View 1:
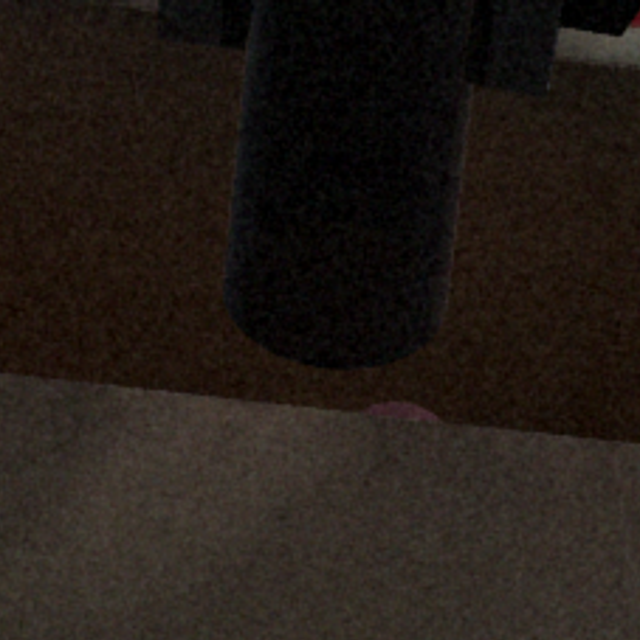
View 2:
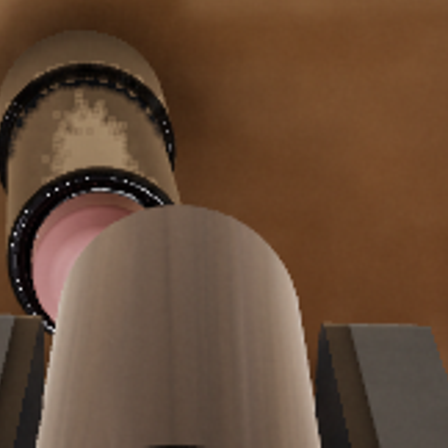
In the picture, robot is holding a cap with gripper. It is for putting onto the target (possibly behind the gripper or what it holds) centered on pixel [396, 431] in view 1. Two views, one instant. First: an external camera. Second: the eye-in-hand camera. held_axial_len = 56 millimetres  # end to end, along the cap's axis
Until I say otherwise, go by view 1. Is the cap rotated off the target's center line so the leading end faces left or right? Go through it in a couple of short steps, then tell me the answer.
Leading end at (334, 293)
30 mm back along its center line: (365, 12)
If it were straight, that would be at (343, 9)
The difference has a component of 22.6 px right
At about 12.64 px/mm, that's 22.6 / 12.64 = 1.8 mm
Its back end leans asin(1.8 / 30) = 3° that way, so its leading end points left
So: left
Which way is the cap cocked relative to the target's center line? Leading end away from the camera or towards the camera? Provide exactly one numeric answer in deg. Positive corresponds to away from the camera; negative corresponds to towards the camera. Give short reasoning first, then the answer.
Leading end at (334, 293)
30 mm back along its center line: (365, 12)
If it were straight, that would be at (343, 9)
The difference has a component of 2.3 px towards the camera
At about 7.95 px/mm, that's 2.3 / 7.95 = 0.3 mm
Its back end leans asin(0.3 / 30) = 1° that way, so its leading end points away from the camera
So: 1
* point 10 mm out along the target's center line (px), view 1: (399, 342)
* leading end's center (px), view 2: (178, 324)
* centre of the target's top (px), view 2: (102, 281)
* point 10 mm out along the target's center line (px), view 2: (106, 314)
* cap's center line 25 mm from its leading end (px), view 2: (178, 428)
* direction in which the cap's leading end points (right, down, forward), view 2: [0.03, -0.08, 1.00]
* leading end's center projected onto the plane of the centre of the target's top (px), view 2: (167, 272)
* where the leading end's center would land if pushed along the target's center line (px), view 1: (330, 431)
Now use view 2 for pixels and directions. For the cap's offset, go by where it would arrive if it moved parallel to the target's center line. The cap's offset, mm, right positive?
5.4 mm
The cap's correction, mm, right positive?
-5.4 mm
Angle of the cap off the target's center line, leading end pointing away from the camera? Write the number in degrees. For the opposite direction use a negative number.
1
